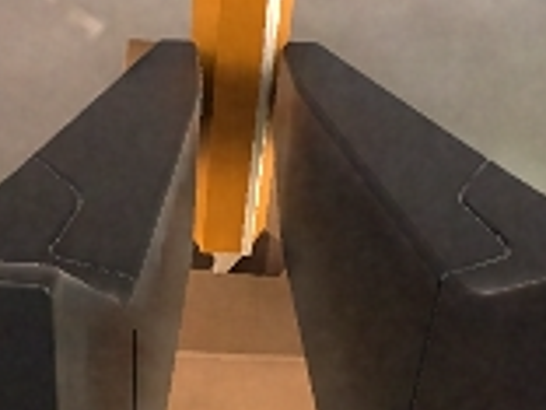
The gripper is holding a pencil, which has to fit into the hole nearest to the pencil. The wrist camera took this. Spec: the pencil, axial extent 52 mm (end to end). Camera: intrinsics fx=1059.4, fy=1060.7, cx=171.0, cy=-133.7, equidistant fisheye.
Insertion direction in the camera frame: [-0.07, 0.96, 0.27]
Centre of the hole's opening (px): [251, 253]

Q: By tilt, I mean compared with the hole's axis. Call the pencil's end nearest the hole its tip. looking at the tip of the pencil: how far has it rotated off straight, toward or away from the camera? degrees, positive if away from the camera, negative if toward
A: +16°

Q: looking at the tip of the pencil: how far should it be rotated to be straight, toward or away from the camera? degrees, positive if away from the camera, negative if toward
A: -16°
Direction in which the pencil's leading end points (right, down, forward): [-0.02, 0.85, 0.52]
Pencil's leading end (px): [218, 274]

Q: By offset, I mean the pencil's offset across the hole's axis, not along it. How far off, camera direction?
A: 8.2 mm too close to the camera.

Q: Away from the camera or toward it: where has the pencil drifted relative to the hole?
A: Toward it

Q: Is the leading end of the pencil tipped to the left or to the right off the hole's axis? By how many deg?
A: Right, 1 deg

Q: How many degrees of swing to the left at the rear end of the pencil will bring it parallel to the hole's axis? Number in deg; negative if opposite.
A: -1

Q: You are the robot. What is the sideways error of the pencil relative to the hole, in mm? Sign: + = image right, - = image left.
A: -3.9 mm

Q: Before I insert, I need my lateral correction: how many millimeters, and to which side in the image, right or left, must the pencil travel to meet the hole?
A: 3.9 mm, right
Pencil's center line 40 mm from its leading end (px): [239, 38]
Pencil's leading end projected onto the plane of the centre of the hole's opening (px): [217, 287]
